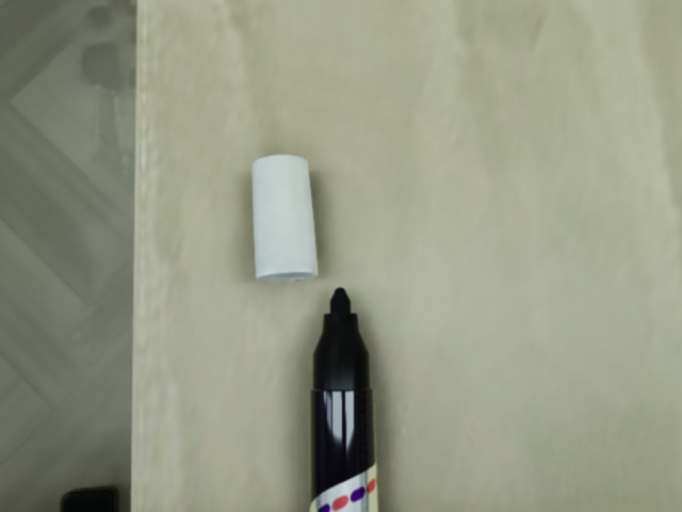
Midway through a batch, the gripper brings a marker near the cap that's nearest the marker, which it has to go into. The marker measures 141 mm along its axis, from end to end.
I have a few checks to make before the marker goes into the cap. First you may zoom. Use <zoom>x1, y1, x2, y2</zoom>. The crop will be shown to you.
<zoom>170, 170, 450, 450</zoom>
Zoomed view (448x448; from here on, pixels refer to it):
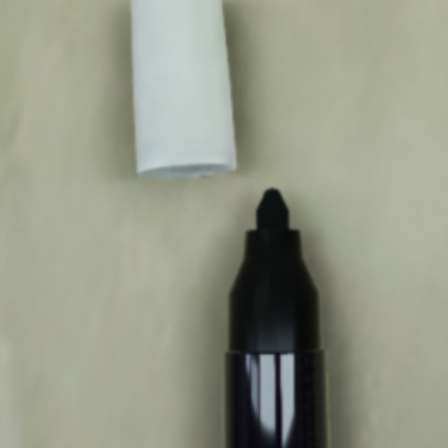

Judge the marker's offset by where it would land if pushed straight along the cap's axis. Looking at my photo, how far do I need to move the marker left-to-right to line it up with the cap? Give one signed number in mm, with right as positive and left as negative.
-12 mm

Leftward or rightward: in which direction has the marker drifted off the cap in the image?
Rightward
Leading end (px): [272, 187]
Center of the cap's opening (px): [187, 171]
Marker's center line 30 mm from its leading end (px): [275, 399]
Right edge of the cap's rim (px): [235, 167]
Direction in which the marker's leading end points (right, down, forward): [-0.02, -0.98, 0.19]
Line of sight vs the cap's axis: 82 degrees
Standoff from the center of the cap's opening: 3 mm
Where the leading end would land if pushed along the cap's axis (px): [270, 165]
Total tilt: 4 degrees
